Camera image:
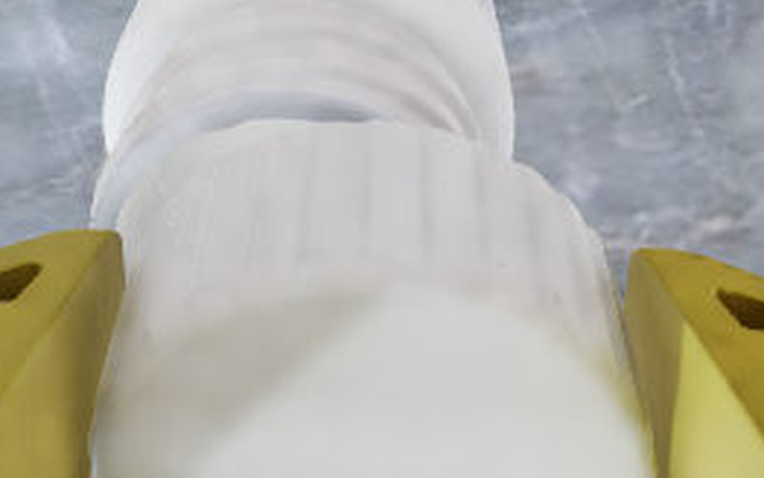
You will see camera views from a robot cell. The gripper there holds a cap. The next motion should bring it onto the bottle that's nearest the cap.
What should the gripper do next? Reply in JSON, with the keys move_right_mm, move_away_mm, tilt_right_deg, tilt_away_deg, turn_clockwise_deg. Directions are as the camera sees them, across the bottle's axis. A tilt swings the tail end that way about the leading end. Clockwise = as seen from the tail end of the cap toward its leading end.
{"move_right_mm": -7.3, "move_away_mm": -1.9, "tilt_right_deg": 0, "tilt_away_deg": -4, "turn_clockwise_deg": 0}
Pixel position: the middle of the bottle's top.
(288, 276)
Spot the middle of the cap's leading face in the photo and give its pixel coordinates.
(370, 321)
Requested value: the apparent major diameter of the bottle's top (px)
412 px
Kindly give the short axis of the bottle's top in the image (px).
341 px
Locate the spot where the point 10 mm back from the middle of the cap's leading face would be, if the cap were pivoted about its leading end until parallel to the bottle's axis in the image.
(368, 422)
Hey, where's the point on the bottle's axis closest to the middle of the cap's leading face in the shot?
(286, 295)
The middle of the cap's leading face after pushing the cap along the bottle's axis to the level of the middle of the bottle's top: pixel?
(371, 301)
